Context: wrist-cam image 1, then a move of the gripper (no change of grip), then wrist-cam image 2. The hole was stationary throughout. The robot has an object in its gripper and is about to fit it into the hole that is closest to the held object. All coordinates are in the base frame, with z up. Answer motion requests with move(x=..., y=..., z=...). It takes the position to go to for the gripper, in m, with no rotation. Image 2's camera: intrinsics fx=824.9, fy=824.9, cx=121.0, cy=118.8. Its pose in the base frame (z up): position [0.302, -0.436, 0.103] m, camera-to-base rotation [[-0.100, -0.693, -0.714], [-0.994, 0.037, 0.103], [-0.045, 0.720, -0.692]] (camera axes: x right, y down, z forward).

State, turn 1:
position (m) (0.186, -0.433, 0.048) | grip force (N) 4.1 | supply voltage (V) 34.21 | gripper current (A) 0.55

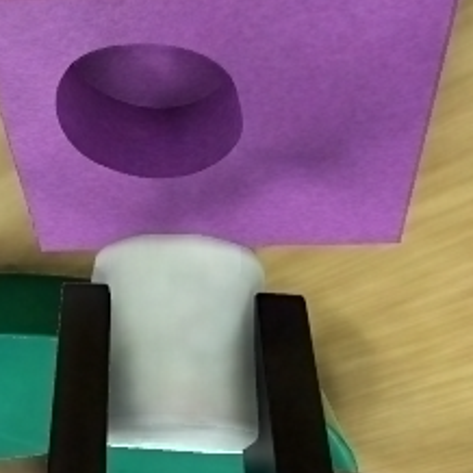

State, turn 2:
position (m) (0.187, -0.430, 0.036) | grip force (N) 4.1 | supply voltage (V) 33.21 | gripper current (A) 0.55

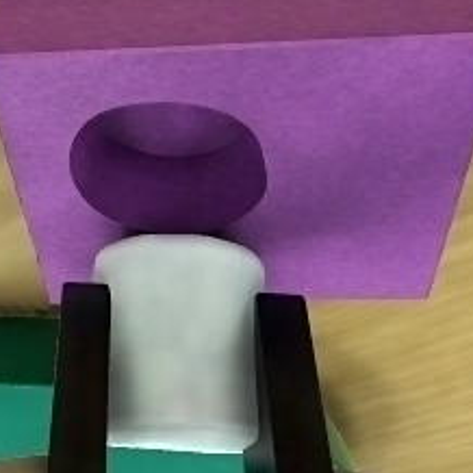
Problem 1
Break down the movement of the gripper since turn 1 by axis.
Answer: (0.001, 0.003, -0.012)
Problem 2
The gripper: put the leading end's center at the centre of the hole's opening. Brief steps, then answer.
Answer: Now at (0.187, -0.430, 0.036)
Move by (0.016, 0.001, -0.004)
x: 0.187 + 0.016 = 0.203
y: -0.430 + 0.001 = -0.429
z: 0.036 - 0.004 = 0.032
Final answer: move(x=0.203, y=-0.429, z=0.032)
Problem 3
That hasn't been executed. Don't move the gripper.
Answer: move(x=0.187, y=-0.430, z=0.036)
